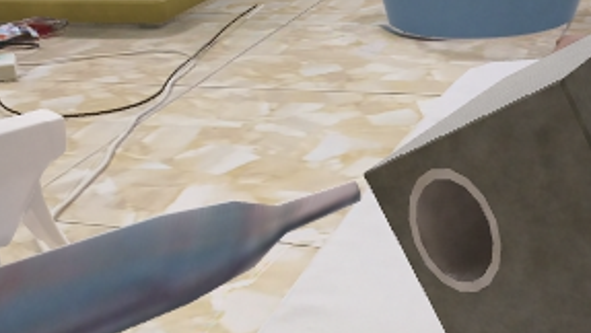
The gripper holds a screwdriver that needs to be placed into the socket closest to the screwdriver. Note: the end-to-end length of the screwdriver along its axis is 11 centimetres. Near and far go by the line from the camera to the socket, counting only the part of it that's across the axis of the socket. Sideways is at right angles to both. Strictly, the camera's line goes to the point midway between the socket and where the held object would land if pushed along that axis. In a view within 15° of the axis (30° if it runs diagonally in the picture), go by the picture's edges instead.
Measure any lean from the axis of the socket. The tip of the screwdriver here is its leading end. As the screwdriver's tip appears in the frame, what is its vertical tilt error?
Tip tilted down

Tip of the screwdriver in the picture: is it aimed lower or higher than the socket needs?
lower

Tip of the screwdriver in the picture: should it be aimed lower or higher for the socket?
higher

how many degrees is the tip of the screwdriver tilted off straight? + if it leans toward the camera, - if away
+3°

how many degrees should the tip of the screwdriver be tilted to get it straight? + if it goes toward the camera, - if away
-3°

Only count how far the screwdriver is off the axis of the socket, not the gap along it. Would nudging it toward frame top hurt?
Yes

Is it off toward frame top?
Yes

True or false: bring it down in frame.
True
